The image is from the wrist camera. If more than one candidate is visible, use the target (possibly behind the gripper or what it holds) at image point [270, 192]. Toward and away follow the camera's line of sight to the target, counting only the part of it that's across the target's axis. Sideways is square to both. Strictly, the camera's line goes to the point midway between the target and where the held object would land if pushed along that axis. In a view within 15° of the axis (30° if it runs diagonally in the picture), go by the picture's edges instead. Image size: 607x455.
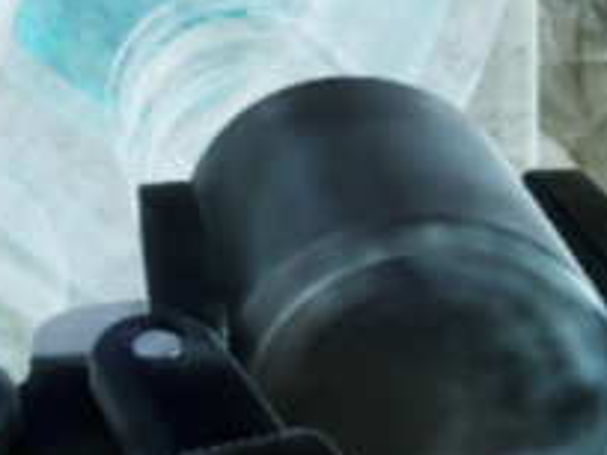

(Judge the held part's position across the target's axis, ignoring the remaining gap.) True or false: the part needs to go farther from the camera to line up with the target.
False
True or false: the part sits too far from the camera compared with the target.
True
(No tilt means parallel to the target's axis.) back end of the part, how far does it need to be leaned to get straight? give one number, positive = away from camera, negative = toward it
-5°
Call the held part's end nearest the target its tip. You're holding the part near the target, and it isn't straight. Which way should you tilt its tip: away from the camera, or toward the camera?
away
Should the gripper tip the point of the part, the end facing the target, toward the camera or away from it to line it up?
Away from it
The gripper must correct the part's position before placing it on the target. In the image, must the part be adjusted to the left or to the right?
To the left
